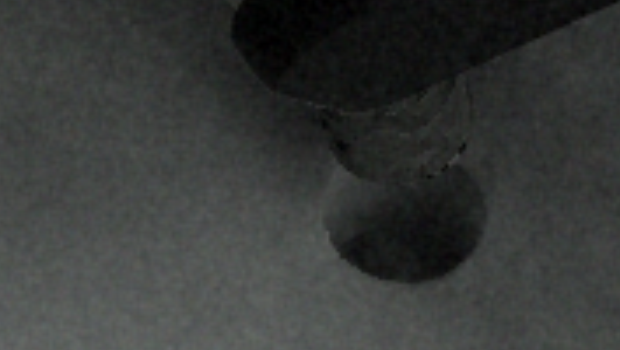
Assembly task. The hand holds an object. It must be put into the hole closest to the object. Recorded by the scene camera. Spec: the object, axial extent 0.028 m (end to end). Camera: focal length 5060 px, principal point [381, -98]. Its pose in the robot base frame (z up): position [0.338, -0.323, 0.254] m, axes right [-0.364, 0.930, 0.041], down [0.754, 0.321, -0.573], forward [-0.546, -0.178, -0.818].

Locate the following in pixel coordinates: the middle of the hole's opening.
[403, 211]

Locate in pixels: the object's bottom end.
[401, 124]

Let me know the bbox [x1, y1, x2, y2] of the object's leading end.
[327, 58, 476, 192]

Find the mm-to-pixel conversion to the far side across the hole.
15.3

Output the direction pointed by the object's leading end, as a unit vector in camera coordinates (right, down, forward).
[0.17, 0.50, 0.85]

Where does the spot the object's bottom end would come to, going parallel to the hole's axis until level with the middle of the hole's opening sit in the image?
[396, 184]

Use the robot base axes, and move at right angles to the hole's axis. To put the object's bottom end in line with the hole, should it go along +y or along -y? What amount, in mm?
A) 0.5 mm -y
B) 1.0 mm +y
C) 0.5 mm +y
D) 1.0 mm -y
B

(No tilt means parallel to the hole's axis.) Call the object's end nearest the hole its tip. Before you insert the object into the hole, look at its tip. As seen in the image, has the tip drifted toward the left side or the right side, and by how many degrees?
The right side, 11.8 degrees

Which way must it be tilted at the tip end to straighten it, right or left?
left

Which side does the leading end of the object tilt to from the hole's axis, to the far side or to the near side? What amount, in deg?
5.1° to the far side

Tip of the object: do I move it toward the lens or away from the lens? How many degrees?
Toward the lens, 5.1°

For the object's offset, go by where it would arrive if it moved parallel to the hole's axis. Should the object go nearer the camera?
Yes

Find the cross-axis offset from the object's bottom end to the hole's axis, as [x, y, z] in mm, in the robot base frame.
[1.5, 1.0, 0.0]

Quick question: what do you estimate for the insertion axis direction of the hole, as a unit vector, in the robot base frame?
[0.00, 0.00, -1.00]
